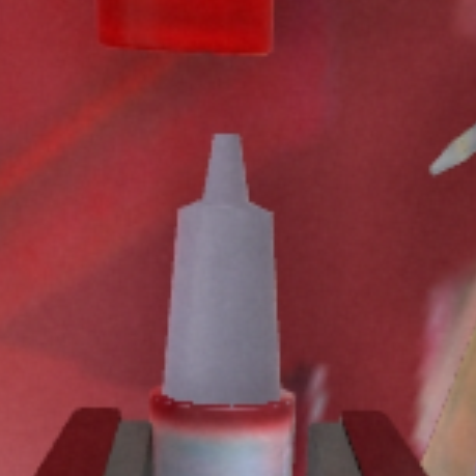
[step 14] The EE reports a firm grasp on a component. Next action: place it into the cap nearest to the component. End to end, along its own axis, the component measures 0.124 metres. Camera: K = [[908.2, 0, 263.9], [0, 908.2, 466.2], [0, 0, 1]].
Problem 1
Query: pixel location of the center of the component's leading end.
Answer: [227, 134]

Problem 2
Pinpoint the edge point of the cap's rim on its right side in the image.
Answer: [258, 55]

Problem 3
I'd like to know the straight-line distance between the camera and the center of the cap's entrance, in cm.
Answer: 9.3 cm

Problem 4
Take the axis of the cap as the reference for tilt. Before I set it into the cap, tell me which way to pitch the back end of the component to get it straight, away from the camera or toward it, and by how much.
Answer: Away from the camera by 9°

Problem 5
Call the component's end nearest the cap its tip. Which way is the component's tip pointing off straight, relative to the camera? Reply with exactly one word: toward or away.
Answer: away

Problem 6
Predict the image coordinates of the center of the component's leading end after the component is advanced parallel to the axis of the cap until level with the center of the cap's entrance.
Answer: [229, 54]

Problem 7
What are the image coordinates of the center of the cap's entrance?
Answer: [184, 51]

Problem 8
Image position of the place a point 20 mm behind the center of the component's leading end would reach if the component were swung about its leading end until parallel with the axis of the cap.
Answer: [220, 342]

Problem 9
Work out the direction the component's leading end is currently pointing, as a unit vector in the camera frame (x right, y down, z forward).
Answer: [0.04, -0.96, -0.27]

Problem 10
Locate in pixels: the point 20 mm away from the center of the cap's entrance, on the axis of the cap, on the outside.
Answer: [182, 266]
